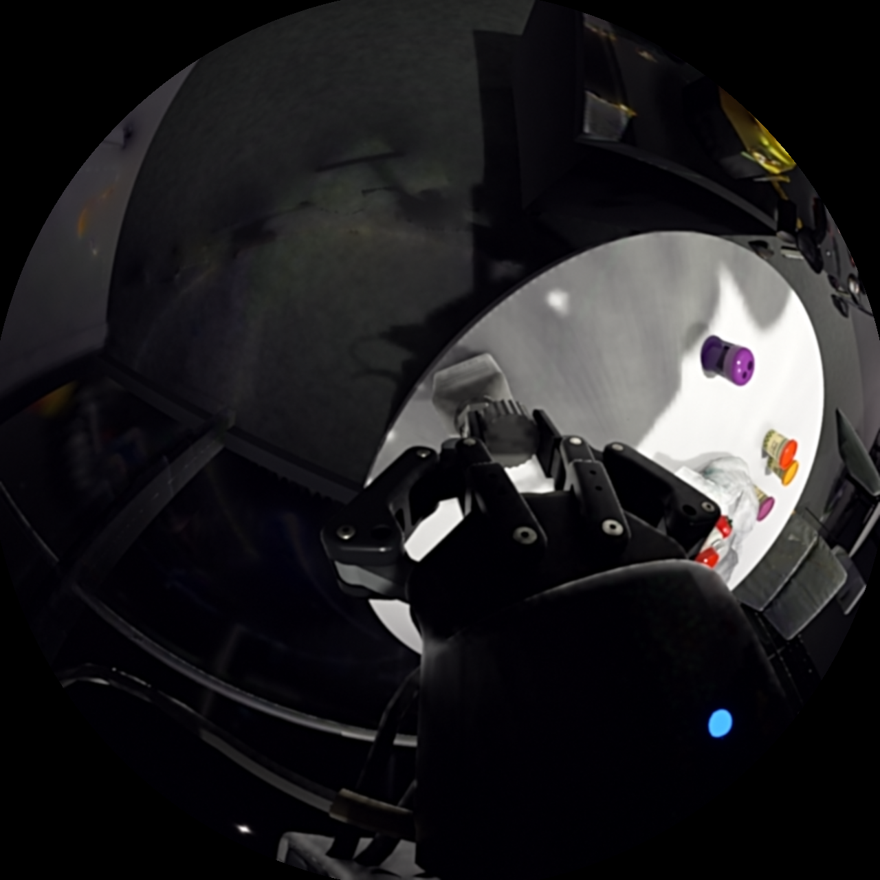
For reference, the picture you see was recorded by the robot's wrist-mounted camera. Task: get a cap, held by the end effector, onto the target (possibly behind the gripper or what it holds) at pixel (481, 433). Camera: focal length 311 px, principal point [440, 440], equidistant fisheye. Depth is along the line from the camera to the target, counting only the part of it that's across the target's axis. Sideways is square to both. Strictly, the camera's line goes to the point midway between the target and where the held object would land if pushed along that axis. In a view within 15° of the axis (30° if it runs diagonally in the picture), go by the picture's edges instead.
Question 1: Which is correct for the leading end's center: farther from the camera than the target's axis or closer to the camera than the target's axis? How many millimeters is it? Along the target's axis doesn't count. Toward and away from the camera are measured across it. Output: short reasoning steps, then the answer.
Leading end at [504, 426], target at [481, 433]
Gap along the axis ≈ 8.9 mm
Pushed straight on, it lands at [501, 420]
Its miss has a component of 6.8 px closer to the camera
Scale that way ≈ 1.53 px/mm
Offset = 6.8 / 1.53 = 4.4 mm
Answer: closer, 4.4 mm
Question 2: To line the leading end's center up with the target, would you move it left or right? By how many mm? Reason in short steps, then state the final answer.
Leading end at [504, 426], target at [481, 433]
Gap along the axis ≈ 8.9 mm
Pushed straight on, it lands at [501, 420]
Its miss has a component of 22.7 px right
Scale that way ≈ 1.71 px/mm
Offset = 22.7 / 1.71 = 13.3 mm
Answer: left, 13.3 mm
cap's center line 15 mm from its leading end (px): [509, 439]
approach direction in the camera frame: [0.01, -0.46, 0.89]
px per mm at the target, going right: 1.7
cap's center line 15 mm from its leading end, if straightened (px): [509, 439]
